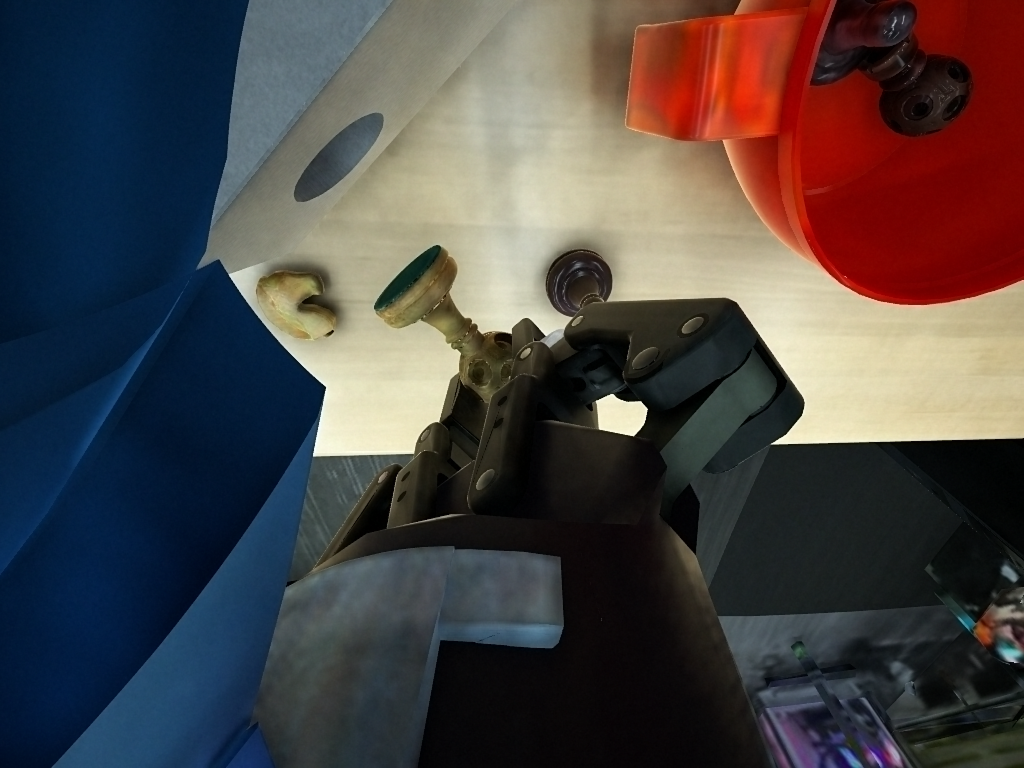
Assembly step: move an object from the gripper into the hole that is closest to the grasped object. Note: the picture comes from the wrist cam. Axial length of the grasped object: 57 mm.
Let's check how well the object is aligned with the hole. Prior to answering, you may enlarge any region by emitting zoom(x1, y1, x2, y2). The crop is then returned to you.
zoom(180, 30, 570, 420)
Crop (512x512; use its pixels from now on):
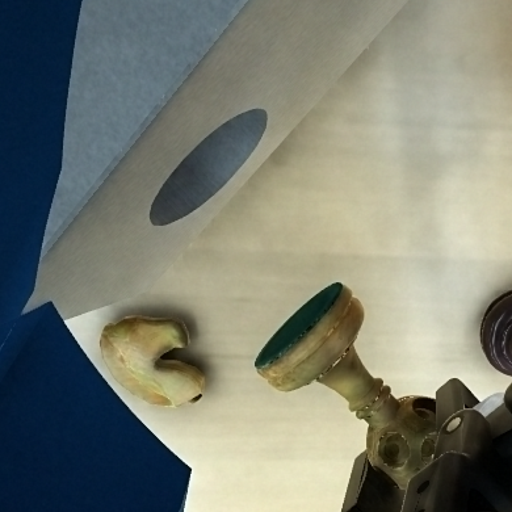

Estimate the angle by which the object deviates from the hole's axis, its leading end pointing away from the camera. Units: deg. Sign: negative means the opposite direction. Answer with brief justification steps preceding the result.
If it were straight, the object would be seen about 88° from end-on
It's seen about 99° from end-on
Its rear end leans 99 - 88 = 11° further from the camera, so its leading end points nearer to the camera
Final answer: -11

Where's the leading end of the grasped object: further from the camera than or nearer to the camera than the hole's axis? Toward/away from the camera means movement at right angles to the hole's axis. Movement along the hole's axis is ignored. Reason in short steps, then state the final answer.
Leading end at [296, 323], hole at [210, 169]
Gap along the axis ≈ 34.0 mm
Pushed straight in, it lands at [191, 213]
Its miss has a component of 18.8 px further from the camera
Scale that way ≈ 1.21 px/mm
Offset = 18.8 / 1.21 = 15.5 mm
Final answer: Further

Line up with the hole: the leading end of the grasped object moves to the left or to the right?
Right

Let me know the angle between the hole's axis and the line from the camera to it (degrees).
76

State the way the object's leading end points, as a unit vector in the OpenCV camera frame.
[-0.63, -0.65, -0.43]
